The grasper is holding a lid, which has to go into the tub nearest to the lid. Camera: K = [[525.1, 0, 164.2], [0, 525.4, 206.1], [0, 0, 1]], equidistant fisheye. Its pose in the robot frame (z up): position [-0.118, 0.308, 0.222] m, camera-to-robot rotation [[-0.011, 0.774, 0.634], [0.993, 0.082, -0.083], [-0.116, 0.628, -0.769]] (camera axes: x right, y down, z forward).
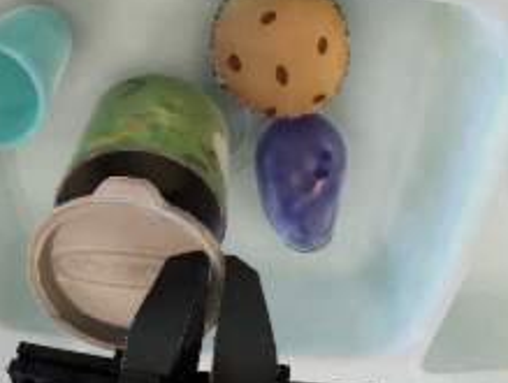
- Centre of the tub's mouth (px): [138, 220]
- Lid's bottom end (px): [130, 265]
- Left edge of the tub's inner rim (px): [58, 201]
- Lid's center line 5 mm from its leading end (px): [127, 274]
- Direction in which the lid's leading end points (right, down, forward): [0.14, -0.50, 0.86]
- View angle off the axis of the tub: 42°
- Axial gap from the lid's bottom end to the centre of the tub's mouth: 22.1 mm
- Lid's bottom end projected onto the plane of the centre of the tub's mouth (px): [140, 221]

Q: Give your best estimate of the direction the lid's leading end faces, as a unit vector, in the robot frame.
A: [0.16, 0.02, -0.99]

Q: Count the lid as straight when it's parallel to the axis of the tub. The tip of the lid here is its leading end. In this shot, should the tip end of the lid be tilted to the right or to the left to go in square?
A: It should be tilted to the left.

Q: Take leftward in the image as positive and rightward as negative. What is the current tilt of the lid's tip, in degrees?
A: -3°

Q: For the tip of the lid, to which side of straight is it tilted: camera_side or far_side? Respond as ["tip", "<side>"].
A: ["tip", "far_side"]

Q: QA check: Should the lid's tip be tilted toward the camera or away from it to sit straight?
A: The tip should be tilted 9° toward the camera.

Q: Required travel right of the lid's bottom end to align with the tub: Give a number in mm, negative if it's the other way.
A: -0.7
